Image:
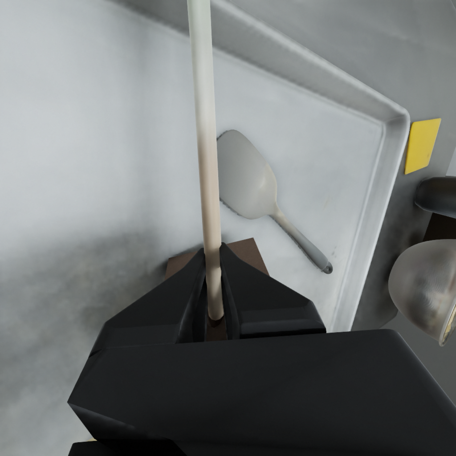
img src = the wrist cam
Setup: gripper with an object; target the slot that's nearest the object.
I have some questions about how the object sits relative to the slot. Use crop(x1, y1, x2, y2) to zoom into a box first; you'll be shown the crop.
crop(50, 160, 280, 390)
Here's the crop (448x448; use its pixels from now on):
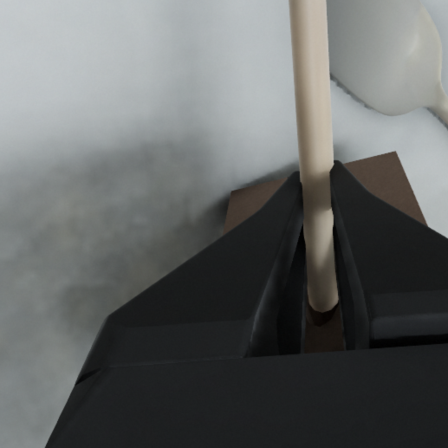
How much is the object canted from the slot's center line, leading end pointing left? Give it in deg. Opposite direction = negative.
13
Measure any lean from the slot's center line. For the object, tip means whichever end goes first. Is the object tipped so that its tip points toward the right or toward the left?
Its tip points toward the left.
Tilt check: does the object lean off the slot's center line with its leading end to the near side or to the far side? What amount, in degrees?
near side, 11 degrees
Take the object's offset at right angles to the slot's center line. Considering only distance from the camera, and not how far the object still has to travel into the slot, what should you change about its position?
Move it farther from the camera
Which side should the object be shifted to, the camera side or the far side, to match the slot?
The far side, 5.2 mm.
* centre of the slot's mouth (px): (322, 287)
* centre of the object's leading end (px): (324, 298)
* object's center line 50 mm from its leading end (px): (314, 128)
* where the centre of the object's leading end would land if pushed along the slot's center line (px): (325, 300)
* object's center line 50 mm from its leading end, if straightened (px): (274, 150)
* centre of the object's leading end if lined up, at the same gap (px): (321, 285)
